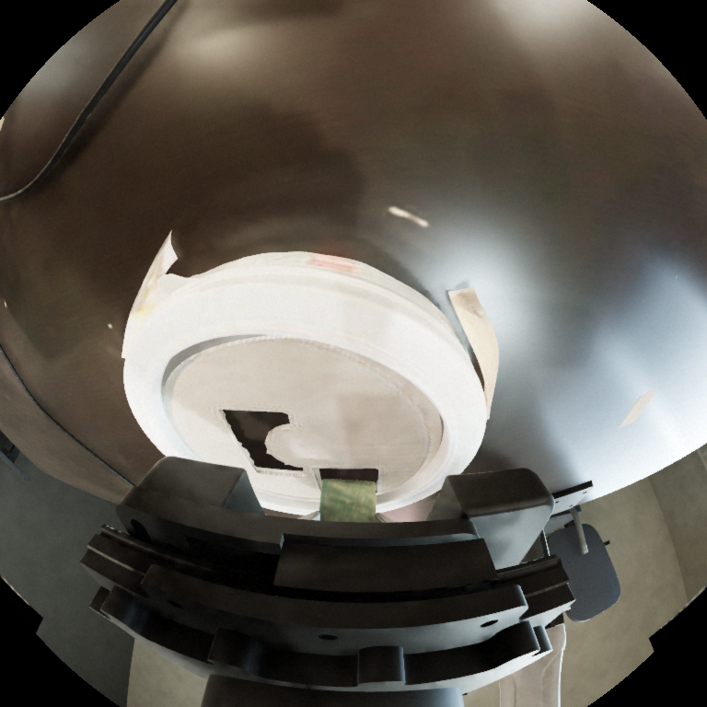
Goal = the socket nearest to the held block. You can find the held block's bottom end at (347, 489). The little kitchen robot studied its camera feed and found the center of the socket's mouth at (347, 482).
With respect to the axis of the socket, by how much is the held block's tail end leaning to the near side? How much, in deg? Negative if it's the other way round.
0
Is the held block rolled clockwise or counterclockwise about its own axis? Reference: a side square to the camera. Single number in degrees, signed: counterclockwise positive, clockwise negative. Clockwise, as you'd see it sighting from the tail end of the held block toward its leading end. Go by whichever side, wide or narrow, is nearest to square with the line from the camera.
-2
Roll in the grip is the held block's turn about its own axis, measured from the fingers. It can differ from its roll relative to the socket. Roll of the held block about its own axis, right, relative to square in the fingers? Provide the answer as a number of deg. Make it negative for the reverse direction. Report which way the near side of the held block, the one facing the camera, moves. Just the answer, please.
+2
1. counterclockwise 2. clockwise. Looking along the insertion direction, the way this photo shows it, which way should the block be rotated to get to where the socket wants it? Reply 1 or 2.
1
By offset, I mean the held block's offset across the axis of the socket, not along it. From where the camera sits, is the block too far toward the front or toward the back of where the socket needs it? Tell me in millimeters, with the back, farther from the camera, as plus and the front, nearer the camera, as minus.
+3.7 mm
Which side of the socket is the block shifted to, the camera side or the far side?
The far side, 3.7 mm.
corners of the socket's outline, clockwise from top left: (311, 468), (378, 468), (378, 493), (321, 492)
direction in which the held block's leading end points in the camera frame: [0.03, -0.63, 0.78]
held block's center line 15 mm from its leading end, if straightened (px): (346, 512)
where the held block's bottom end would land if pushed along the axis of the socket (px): (348, 484)
